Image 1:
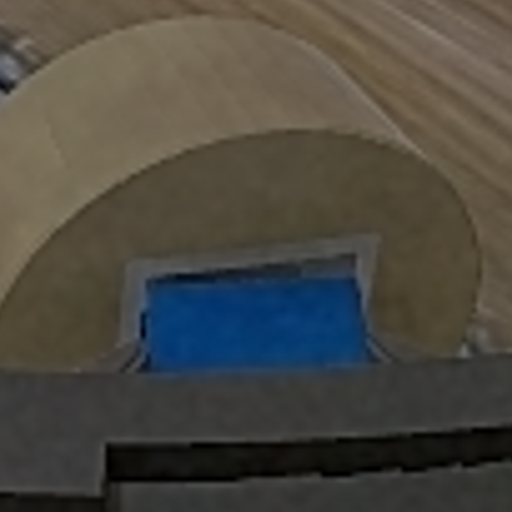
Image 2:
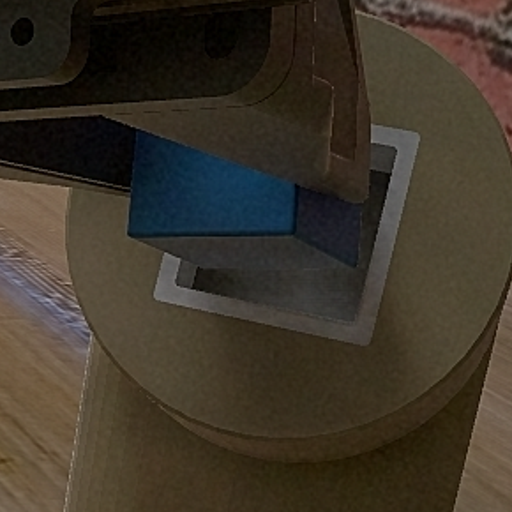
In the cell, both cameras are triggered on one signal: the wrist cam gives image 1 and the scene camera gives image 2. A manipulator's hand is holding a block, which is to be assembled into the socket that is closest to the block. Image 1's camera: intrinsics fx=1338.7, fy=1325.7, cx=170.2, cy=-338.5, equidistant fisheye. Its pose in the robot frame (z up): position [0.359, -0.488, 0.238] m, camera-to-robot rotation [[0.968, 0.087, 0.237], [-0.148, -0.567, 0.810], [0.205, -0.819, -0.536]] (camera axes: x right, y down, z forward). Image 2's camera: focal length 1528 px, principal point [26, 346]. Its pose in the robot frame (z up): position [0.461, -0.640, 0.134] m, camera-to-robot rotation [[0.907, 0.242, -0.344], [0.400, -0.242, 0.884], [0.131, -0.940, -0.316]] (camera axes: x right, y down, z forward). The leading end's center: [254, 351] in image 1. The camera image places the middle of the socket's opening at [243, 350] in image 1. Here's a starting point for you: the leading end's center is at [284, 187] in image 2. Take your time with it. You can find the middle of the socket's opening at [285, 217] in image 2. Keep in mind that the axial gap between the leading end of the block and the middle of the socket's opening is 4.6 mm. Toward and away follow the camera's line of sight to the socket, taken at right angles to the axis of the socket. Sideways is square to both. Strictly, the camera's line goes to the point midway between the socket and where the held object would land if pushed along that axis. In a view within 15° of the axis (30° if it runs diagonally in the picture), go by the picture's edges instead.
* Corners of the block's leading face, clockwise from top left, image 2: [215, 110], [371, 100], [359, 269], [201, 269]
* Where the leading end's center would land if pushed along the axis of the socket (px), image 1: [242, 331]
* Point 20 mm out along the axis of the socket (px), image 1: [300, 447]
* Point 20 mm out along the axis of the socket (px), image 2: [274, 181]
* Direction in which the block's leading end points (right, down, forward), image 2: [0.53, 0.14, 0.84]
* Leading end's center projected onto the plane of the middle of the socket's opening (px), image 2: [287, 195]
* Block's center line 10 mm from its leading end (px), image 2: [258, 171]
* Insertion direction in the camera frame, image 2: [0.24, 0.17, 0.96]
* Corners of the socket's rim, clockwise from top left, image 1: [146, 277], [358, 252], [327, 412], [129, 441]
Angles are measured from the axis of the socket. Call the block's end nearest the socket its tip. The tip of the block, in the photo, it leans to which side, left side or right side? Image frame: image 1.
right
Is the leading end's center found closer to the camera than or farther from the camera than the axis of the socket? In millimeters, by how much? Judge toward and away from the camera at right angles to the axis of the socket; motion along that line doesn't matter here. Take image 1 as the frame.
Closer, 3 mm
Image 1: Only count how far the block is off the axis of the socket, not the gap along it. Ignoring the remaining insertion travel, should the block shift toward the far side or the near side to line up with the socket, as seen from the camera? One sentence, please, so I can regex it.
It should shift toward the far side.
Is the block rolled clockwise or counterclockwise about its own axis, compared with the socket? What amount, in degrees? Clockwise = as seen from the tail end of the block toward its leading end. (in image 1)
Counterclockwise, 9°
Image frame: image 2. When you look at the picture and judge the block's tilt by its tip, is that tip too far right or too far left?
The tip is too far right.
